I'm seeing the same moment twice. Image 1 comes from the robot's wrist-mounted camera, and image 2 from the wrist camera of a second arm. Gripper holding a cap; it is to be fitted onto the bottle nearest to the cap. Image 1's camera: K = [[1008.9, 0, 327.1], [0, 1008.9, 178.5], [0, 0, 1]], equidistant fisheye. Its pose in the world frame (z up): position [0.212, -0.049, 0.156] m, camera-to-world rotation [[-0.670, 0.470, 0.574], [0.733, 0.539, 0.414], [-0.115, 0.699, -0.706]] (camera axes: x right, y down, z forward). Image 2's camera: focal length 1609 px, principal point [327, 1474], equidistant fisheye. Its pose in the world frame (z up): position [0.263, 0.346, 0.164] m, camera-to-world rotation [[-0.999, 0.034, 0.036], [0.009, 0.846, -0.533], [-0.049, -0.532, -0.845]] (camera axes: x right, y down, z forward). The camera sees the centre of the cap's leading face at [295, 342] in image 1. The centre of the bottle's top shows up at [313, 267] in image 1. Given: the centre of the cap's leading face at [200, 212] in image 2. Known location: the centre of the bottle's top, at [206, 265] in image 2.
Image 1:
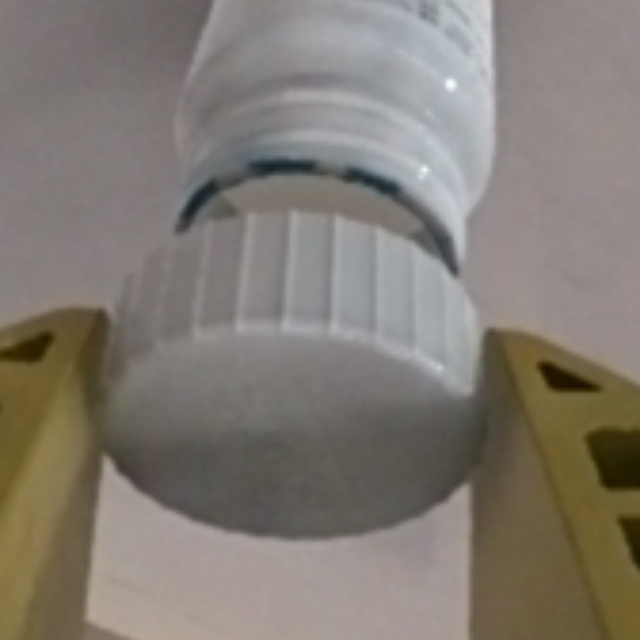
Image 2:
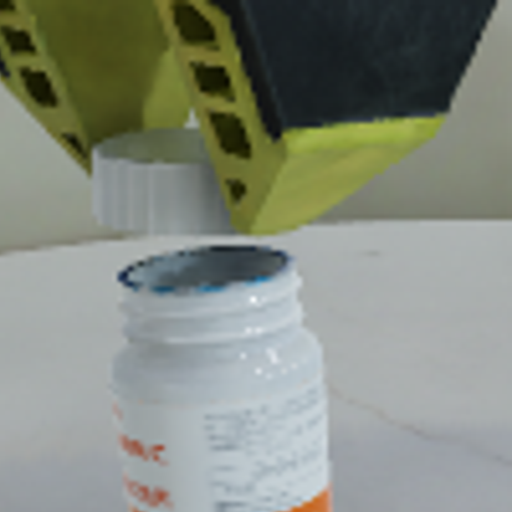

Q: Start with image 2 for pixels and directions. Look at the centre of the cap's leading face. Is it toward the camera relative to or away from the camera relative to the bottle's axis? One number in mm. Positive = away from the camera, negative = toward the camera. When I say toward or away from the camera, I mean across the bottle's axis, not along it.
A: 0.7
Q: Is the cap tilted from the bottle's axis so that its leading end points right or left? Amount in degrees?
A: left, 6 deg
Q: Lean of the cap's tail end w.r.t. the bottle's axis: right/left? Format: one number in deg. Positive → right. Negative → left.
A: 6
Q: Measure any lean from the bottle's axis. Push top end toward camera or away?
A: away
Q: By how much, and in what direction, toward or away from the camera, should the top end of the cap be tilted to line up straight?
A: 2° away from the camera
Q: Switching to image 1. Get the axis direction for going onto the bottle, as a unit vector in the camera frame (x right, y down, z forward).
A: [0.11, -0.70, 0.71]
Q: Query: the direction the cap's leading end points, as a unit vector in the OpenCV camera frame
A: [0.03, -0.66, 0.75]
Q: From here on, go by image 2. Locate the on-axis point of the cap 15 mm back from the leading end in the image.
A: [202, 145]
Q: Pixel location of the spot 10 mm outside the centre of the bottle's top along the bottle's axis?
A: [201, 221]
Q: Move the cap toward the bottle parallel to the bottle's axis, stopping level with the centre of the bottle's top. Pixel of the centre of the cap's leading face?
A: [205, 264]
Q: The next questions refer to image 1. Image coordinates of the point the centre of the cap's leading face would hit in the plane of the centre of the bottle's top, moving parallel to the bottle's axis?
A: [308, 264]
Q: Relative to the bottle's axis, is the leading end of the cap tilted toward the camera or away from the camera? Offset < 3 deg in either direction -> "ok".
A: away
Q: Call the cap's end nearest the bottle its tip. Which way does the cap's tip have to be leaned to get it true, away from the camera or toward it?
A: Toward
